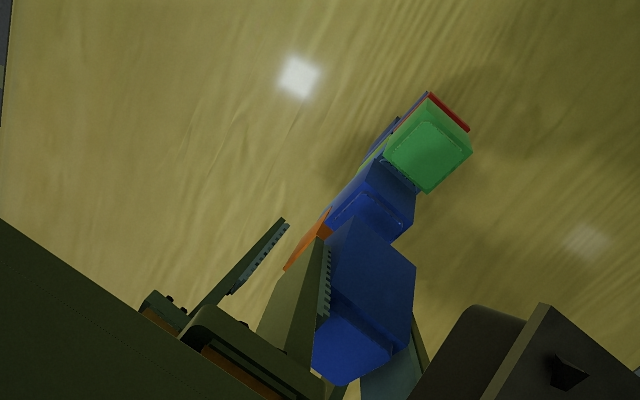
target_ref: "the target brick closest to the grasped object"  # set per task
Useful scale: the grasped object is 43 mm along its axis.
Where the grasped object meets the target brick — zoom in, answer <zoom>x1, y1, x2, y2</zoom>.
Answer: <zoom>260, 120, 510, 370</zoom>
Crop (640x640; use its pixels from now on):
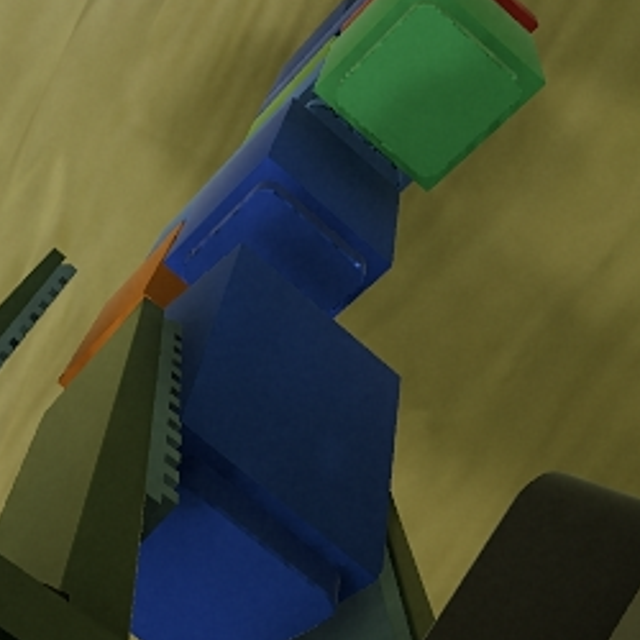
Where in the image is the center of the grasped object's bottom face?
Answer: (251, 364)
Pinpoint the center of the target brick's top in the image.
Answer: (270, 275)
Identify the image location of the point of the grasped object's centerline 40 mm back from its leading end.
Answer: (194, 568)
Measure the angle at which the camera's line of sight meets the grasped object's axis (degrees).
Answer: 40 deg
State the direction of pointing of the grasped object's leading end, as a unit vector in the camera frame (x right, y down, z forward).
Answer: [0.25, -0.51, 0.83]
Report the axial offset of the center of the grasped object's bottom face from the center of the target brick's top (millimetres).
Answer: 41.4 mm
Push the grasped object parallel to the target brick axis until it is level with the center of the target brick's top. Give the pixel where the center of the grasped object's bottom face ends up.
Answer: (287, 252)
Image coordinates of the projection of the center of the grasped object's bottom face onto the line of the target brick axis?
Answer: (231, 390)
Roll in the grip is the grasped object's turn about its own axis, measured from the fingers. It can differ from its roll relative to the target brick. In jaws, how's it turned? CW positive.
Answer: +2°
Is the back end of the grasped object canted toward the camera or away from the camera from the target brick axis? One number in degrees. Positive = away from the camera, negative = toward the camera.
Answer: 8
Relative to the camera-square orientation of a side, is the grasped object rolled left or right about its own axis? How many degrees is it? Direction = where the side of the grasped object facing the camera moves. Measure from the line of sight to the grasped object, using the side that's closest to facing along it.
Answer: Right, 30 deg
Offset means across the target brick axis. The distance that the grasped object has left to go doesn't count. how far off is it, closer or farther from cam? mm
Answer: closer, 5.6 mm
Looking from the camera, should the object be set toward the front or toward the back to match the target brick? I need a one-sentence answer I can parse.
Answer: It should be set toward the back.
